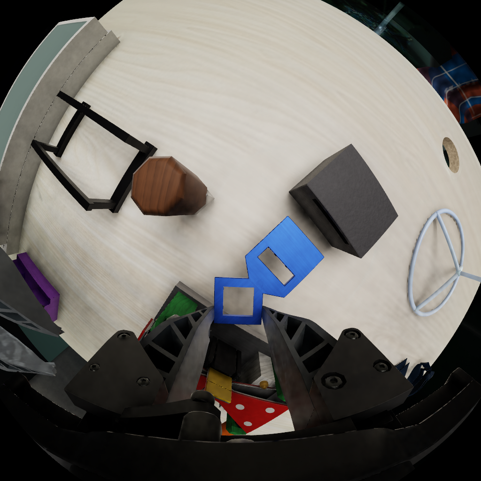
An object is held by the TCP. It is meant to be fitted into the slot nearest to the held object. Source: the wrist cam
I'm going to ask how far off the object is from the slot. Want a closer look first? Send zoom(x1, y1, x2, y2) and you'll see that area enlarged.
zoom(220, 140, 420, 340)
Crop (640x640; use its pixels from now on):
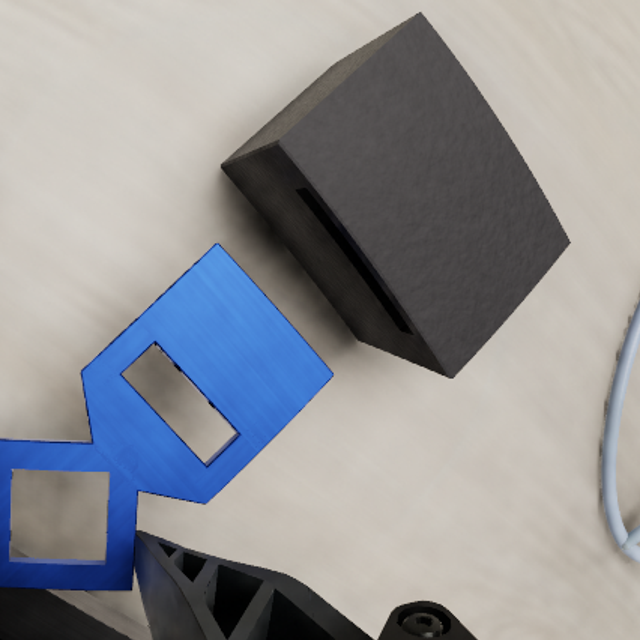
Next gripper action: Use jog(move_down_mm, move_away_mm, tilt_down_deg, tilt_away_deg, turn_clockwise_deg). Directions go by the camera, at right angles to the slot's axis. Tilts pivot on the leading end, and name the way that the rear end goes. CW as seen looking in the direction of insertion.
jog(4.3, 1.6, -3, 8, 8)
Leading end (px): (276, 309)
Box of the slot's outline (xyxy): [294, 187, 415, 335]
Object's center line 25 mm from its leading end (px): (182, 402)
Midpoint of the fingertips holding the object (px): (58, 541)
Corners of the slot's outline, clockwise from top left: (294, 189), (306, 187), (415, 335), (400, 331)
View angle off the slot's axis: 73°
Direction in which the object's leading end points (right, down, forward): [0.73, -0.68, 0.04]
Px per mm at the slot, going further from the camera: 1.5
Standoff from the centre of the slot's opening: 18.6 mm
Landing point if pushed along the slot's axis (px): (344, 245)
